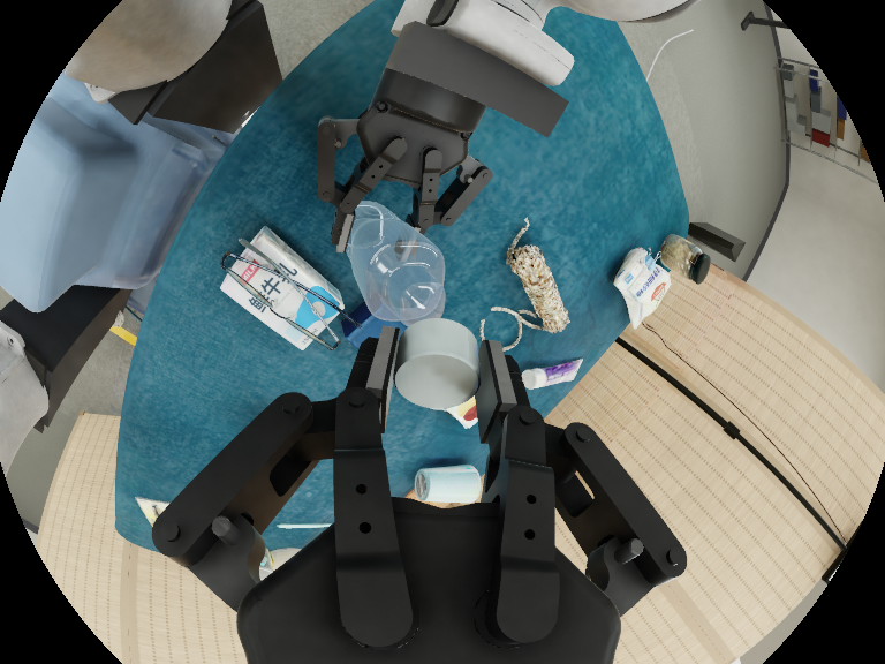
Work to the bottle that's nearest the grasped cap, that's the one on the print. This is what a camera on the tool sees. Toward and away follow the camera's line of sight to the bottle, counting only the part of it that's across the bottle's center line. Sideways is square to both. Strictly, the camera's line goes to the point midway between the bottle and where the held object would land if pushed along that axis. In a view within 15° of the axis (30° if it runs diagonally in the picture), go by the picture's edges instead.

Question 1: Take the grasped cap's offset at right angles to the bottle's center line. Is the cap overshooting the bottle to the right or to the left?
left
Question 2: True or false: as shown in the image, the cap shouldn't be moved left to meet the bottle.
True
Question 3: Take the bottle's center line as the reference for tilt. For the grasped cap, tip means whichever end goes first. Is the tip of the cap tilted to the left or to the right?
The tip is tilted to the right.
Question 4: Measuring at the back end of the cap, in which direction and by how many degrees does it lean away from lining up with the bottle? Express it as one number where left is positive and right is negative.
+25°
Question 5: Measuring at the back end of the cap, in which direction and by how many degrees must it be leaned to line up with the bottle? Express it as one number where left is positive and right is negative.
-25°
